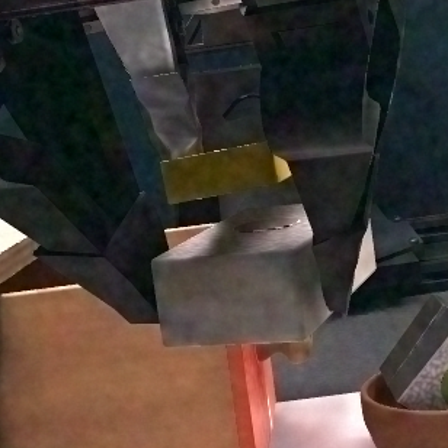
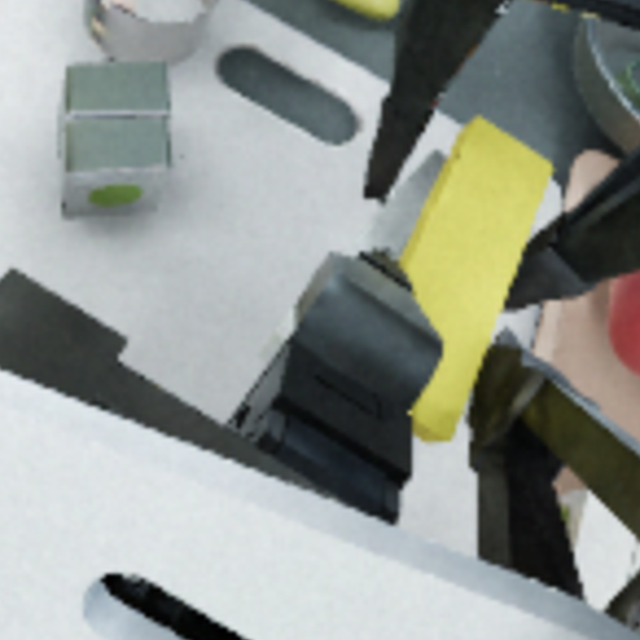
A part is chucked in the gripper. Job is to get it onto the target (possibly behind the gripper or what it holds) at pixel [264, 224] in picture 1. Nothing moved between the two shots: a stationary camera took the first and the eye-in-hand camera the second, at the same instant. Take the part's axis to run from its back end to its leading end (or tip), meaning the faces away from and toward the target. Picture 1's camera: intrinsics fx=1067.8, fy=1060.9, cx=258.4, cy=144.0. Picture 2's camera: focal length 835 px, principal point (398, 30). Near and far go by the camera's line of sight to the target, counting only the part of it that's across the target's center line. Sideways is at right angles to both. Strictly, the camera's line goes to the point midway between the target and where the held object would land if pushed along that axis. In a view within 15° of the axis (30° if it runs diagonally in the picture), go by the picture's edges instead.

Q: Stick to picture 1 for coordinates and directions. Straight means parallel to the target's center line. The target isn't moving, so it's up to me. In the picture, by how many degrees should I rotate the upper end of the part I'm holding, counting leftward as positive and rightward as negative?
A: -3°
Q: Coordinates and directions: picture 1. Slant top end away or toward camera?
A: toward
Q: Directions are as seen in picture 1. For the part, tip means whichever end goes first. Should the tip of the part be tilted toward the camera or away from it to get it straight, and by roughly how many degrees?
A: Away from the camera, 5°
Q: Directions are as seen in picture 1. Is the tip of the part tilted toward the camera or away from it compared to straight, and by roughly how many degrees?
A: Toward the camera, 5°
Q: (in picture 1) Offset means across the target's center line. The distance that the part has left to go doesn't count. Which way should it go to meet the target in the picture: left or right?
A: Right
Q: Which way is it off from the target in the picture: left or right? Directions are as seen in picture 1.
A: Left
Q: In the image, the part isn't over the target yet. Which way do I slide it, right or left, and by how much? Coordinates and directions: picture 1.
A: Right, 4 mm
